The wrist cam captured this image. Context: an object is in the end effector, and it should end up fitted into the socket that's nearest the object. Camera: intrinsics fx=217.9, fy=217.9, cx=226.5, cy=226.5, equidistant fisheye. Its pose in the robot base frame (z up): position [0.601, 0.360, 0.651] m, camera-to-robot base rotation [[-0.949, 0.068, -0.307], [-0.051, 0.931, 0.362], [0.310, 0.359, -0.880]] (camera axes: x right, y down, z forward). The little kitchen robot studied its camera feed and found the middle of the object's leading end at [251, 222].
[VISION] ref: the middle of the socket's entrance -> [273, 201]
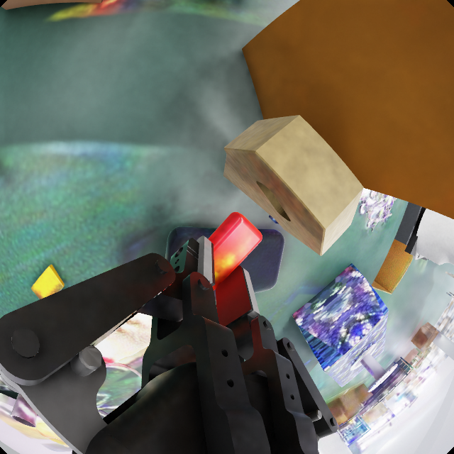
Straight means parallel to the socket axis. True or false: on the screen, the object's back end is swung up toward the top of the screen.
False
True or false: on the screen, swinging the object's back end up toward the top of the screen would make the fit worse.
False
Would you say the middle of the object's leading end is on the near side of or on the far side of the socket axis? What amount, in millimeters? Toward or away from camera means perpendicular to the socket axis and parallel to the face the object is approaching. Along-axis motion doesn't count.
Can't tell exactly from this view: somewhere between 3.0 mm to the near side and 8.0 mm to the far side. A closer look or another angle would help.
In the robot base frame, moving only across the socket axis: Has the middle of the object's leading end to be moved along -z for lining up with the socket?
No
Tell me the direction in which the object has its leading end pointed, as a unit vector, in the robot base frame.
[-0.67, -0.74, -0.01]
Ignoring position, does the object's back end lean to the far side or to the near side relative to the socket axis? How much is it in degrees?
Far side, 3 deg
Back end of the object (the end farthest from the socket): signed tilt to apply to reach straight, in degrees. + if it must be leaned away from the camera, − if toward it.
-3°
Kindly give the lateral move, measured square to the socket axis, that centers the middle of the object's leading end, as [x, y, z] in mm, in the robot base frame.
[1.3, -1.5, 3.2]
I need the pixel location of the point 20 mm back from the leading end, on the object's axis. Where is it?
[227, 248]
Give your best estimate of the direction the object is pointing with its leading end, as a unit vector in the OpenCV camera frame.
[0.67, -0.74, -0.05]
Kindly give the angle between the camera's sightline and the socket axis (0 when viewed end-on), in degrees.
77 deg
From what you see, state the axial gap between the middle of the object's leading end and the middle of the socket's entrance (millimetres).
17.6 mm
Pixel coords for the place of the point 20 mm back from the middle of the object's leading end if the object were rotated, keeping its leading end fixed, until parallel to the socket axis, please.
[225, 245]
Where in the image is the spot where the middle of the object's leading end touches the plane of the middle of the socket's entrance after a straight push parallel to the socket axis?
[272, 202]
